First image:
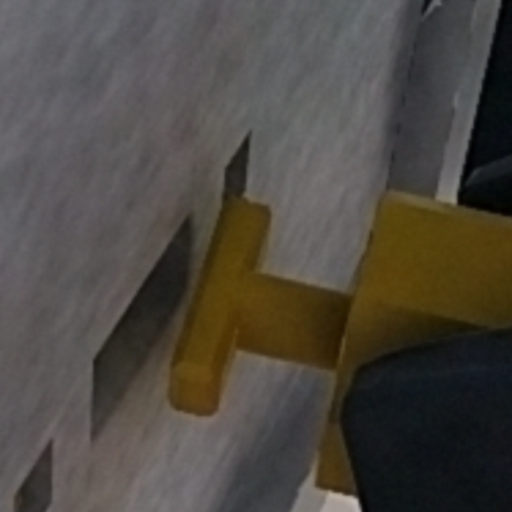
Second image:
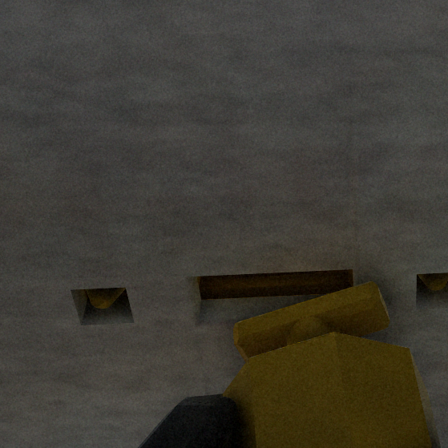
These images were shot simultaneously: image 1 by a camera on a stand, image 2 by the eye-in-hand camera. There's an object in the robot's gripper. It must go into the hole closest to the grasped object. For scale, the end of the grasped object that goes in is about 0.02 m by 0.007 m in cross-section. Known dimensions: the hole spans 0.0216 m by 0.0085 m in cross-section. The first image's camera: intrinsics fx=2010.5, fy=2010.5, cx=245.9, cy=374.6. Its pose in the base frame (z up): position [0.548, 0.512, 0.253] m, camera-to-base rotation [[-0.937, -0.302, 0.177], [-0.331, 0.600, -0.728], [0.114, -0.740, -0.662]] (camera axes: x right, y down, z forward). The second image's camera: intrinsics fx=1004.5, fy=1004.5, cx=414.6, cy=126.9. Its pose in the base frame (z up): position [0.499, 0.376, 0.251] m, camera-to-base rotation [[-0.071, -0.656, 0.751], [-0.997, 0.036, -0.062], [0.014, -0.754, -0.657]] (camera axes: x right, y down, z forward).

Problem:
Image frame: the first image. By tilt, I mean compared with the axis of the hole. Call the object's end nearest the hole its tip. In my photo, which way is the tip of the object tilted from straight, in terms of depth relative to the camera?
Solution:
Toward the camera
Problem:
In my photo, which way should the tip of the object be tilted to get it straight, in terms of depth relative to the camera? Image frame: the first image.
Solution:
Away from the camera
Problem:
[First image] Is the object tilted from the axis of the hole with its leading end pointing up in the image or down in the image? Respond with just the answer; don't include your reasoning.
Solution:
Down
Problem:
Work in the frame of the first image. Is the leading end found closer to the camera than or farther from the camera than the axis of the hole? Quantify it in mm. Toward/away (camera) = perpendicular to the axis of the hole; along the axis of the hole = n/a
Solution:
3.6 mm farther
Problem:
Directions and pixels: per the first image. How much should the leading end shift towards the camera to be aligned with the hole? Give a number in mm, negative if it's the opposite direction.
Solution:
+3.6
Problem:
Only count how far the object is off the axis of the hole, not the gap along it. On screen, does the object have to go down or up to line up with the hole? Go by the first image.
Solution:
Down
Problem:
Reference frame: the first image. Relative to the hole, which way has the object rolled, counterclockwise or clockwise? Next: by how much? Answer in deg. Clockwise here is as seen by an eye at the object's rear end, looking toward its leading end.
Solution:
14.3° counterclockwise
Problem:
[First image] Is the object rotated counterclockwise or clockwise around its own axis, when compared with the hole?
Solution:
Counterclockwise
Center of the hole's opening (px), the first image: (144, 324)
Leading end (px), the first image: (196, 298)
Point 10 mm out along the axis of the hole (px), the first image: (255, 356)
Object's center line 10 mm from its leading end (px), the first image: (308, 325)
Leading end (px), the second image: (309, 312)
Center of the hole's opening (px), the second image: (274, 298)
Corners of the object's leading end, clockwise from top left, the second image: (229, 319), (374, 274), (387, 305), (247, 348)
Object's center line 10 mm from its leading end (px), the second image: (318, 374)
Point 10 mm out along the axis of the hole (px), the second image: (271, 357)
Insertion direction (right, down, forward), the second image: [-0.07, -0.63, 0.78]
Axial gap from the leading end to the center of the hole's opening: 2.9 mm
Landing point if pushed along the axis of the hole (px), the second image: (310, 296)
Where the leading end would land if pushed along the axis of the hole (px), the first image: (164, 289)
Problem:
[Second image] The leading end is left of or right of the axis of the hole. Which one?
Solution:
Right
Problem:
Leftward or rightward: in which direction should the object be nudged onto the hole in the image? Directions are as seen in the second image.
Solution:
Leftward
